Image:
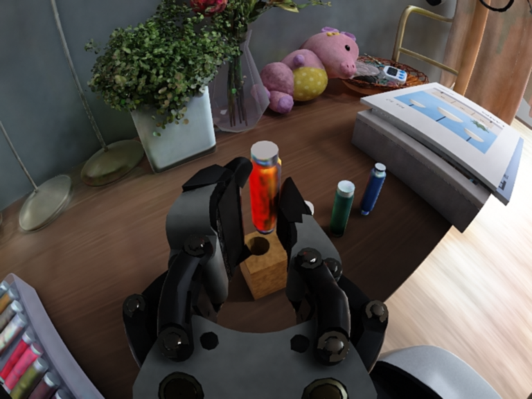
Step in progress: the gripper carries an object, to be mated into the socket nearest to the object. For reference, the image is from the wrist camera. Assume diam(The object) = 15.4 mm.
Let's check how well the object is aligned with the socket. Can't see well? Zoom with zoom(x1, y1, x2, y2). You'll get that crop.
zoom(190, 120, 340, 270)
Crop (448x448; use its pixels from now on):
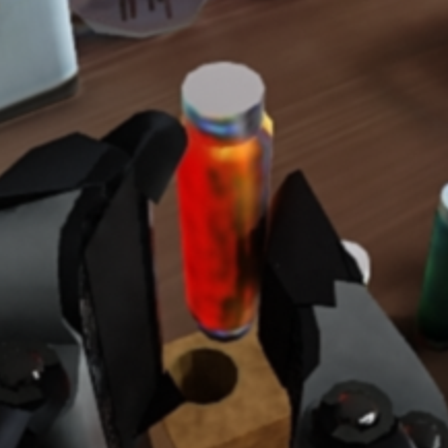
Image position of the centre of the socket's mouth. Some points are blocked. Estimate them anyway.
(204, 375)
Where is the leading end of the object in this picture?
(224, 318)
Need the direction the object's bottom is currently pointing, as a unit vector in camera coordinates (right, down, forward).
[0.00, 0.62, 0.79]
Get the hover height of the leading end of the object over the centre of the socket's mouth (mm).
21.8 mm
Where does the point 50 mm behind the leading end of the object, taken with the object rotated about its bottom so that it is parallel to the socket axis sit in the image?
(217, 130)
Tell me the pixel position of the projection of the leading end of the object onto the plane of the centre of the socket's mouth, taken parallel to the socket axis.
(227, 374)
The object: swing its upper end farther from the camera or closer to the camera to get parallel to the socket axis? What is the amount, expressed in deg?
Farther, 6 degrees
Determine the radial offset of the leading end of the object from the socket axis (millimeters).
5.5 mm
